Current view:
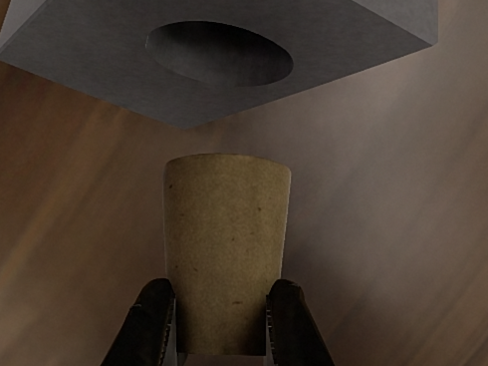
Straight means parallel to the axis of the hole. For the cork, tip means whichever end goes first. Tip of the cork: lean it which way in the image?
Right

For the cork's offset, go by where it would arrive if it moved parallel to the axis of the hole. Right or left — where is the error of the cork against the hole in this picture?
Right

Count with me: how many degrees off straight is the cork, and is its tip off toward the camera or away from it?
2 degrees, away from the camera.

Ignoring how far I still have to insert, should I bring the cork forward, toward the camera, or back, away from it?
I should bring it forward.

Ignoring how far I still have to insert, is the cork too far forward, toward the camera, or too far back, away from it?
It's too far back.
